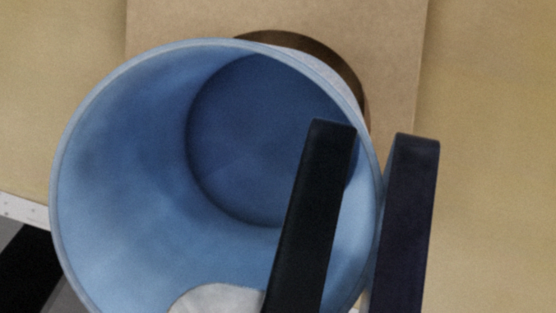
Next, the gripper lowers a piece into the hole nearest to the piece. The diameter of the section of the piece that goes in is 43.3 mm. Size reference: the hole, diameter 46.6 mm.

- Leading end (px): [273, 138]
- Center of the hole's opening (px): [272, 127]
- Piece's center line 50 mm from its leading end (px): [232, 185]
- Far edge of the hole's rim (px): [264, 219]
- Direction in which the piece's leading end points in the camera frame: [0.06, -0.07, 1.00]
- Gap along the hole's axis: 8.9 mm
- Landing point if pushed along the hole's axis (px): [273, 127]
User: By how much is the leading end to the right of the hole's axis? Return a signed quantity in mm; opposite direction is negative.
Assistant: +0.3
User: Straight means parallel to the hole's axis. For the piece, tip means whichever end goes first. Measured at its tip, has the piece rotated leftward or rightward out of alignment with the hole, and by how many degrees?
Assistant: Rightward, 7°
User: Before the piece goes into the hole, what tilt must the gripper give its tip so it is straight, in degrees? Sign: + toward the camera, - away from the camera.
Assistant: +8°
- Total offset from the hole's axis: 0.4 mm
